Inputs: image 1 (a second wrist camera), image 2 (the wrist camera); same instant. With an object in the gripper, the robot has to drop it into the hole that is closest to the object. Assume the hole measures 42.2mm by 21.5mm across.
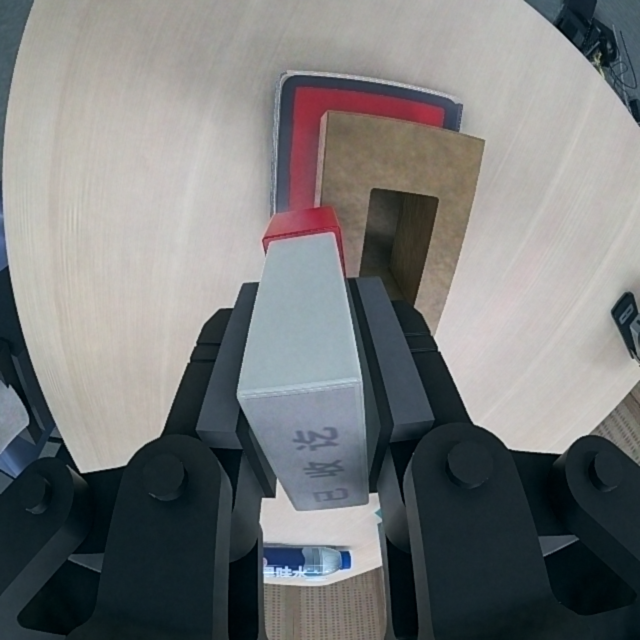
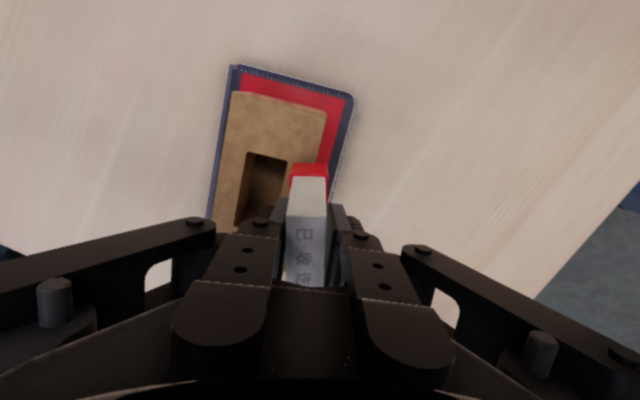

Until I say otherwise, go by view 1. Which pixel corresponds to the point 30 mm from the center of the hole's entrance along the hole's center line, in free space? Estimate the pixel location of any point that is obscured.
(424, 307)
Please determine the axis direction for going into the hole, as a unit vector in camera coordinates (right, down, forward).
[-0.03, -0.57, 0.82]
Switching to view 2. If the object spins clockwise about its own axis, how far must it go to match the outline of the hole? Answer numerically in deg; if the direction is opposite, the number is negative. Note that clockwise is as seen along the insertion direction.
12
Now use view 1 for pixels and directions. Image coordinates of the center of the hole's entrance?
(394, 257)
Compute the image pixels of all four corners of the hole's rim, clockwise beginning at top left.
(371, 187), (439, 197), (412, 314), (353, 311)
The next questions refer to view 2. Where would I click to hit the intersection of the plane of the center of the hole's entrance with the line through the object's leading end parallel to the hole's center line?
(309, 196)
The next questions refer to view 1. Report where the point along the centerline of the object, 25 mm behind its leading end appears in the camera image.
(313, 313)
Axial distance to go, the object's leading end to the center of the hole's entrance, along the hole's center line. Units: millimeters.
3.2 mm
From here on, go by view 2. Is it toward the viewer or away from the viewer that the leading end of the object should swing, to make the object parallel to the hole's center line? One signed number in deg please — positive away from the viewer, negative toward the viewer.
1
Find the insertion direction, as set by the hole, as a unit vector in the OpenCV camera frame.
[-0.02, -0.30, 0.95]
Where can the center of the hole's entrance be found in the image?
(259, 194)
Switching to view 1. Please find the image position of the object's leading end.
(312, 270)
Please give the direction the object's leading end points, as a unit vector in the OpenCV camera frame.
[-0.03, -0.55, 0.84]
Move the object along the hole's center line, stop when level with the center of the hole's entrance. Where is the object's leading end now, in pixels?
(312, 265)
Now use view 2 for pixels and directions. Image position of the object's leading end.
(309, 198)
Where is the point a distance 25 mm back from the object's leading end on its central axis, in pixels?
(308, 216)
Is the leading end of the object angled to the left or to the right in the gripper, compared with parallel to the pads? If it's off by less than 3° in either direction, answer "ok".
ok
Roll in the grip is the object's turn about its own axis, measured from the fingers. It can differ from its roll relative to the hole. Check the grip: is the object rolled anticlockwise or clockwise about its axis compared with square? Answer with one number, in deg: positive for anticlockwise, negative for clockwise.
6
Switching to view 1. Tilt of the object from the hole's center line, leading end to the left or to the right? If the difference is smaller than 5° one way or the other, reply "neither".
neither
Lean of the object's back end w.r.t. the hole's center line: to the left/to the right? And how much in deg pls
right, 1°
